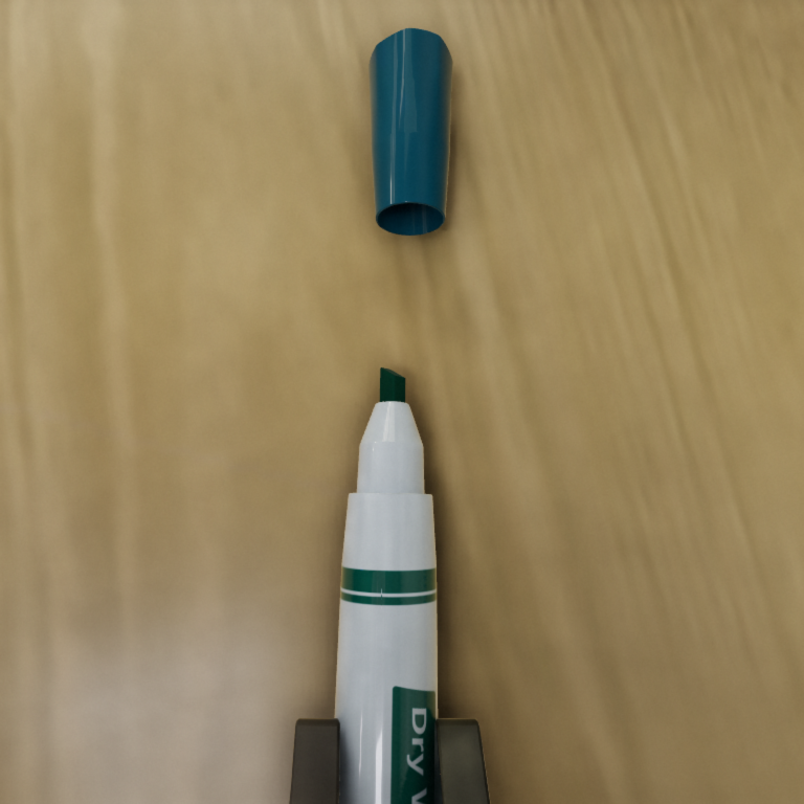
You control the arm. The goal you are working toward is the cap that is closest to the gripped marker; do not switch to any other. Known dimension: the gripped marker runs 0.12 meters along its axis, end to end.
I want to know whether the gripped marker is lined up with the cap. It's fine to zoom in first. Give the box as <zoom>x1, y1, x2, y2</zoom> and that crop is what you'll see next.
<zoom>190, 180, 630, 620</zoom>
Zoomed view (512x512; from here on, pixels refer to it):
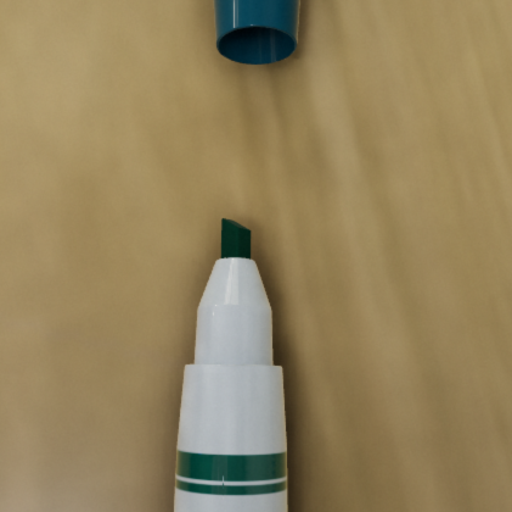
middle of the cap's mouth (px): [256, 46]
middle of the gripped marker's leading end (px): [233, 217]
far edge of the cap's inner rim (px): [255, 63]
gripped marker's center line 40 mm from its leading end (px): [227, 466]
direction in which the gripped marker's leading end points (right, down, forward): [0.02, -0.98, 0.19]
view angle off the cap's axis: 63°
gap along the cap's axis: 29 mm
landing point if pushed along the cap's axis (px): [234, 55]
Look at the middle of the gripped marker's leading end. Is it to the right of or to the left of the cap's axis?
left
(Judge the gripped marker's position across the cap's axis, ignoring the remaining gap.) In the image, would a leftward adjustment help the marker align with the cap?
No
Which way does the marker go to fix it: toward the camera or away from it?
Toward the camera, 3 mm.
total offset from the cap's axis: 5 mm
